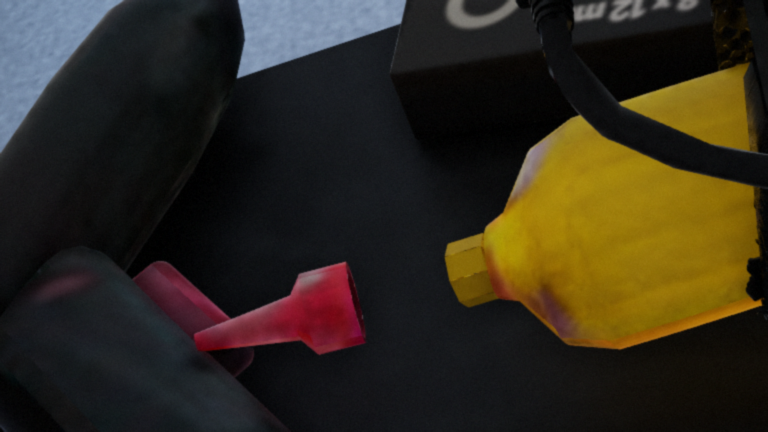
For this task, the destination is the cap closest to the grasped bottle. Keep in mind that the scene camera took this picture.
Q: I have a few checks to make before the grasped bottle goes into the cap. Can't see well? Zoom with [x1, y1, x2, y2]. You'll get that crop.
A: [250, 12, 670, 432]
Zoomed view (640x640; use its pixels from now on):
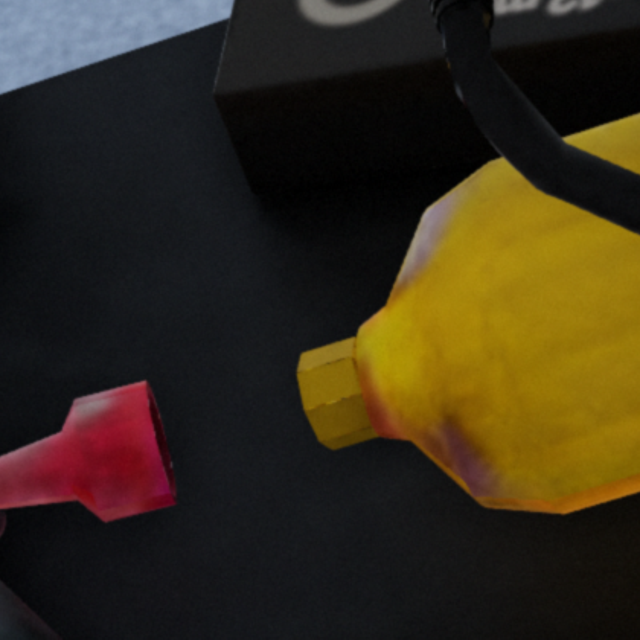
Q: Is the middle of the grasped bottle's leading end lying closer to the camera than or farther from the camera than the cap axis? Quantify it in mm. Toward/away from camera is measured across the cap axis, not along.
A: Can't tell exactly from this view: somewhere between 6.0 mm closer and 6.0 mm farther. I'd look again from closer, or from another side.
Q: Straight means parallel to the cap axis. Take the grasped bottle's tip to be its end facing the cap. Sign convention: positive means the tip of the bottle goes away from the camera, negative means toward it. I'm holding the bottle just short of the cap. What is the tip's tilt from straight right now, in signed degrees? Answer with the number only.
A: 15
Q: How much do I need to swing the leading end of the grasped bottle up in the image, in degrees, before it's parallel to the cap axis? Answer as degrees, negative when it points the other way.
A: 4
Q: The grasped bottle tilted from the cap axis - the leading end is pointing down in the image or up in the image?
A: down
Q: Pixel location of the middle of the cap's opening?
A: (160, 442)
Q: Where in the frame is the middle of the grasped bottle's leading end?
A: (317, 401)
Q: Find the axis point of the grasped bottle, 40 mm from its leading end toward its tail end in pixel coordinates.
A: (566, 325)
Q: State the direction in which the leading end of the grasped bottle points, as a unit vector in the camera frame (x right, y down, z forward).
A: [-0.90, 0.29, 0.32]
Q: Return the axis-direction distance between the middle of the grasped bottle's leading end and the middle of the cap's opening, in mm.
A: 24.6 mm
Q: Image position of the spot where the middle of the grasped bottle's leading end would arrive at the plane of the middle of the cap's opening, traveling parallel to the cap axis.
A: (158, 438)
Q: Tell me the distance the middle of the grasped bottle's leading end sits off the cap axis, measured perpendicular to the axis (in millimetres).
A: 2.0 mm
